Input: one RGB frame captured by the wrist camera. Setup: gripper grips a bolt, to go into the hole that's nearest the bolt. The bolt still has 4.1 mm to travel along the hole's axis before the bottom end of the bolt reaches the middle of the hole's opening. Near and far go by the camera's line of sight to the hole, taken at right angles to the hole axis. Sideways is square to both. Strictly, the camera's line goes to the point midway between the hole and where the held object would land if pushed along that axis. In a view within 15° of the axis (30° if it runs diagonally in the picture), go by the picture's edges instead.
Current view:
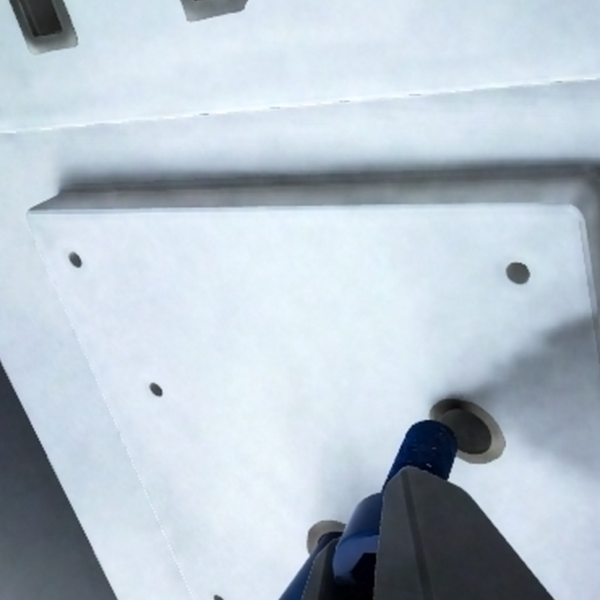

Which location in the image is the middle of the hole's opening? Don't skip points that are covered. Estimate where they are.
(465, 432)

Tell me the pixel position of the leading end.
(432, 441)

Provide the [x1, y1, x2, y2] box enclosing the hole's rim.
[440, 409, 491, 454]

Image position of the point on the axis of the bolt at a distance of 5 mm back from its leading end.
(424, 460)

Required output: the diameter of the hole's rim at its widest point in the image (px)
57 px

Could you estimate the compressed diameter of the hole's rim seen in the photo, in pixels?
38 px

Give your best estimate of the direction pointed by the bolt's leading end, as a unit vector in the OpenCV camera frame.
[0.21, -0.30, 0.93]

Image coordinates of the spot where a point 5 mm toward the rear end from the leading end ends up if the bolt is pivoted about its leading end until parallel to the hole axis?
(417, 463)

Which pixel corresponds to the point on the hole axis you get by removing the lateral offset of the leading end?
(455, 449)

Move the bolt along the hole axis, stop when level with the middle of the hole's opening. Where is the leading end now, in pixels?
(442, 424)

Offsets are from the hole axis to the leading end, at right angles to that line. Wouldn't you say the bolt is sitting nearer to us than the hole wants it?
No

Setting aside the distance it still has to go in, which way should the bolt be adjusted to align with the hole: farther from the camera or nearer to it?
Nearer

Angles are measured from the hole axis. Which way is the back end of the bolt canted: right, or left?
It's canted right.

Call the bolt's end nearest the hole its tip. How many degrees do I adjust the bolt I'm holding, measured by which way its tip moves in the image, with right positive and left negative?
8°

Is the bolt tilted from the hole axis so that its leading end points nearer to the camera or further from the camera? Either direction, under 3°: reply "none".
further

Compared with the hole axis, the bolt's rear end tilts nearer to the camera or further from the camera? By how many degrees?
nearer, 14°
